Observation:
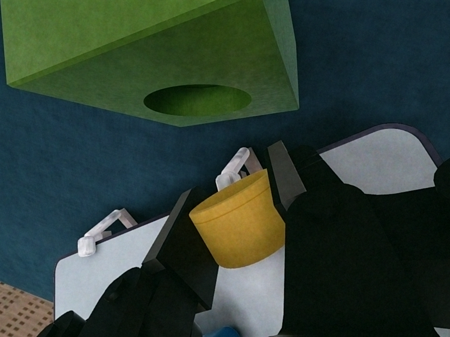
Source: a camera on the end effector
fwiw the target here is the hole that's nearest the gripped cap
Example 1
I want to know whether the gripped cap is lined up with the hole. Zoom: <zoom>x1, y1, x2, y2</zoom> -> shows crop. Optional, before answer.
<zoom>120, 40, 370, 290</zoom>
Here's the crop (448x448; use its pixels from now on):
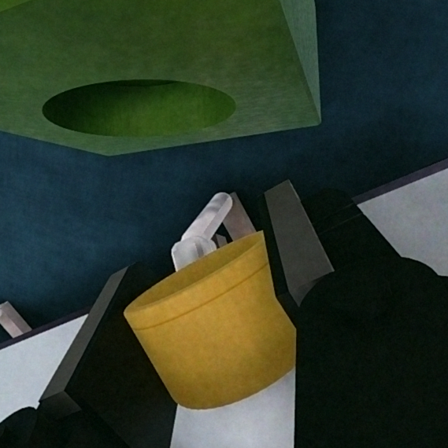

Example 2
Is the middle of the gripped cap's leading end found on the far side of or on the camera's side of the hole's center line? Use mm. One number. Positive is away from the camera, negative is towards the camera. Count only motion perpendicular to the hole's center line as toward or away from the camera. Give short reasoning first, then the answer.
Leading end at (197, 268), hole at (142, 115)
Gap along the axis ≈ 28.3 mm
Pushed straight in, it lands at (188, 113)
Its miss has a component of 0.5 px away from the camera
Scale that way ≈ 1.6 px/mm
Offset = 0.5 / 1.6 = 0.3 mm
=> +0.3

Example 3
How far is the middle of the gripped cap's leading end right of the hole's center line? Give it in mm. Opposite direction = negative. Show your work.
Leading end at (197, 268), hole at (142, 115)
Gap along the axis ≈ 28.3 mm
Pushed straight in, it lands at (188, 113)
Its miss has a component of 46.8 px right
Scale that way ≈ 5.54 px/mm
Offset = 46.8 / 5.54 = 8.4 mm
=> +8.4
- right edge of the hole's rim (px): (235, 110)
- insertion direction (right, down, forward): [-0.06, -1.00, -0.02]
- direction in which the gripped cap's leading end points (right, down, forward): [-0.48, -0.88, -0.02]
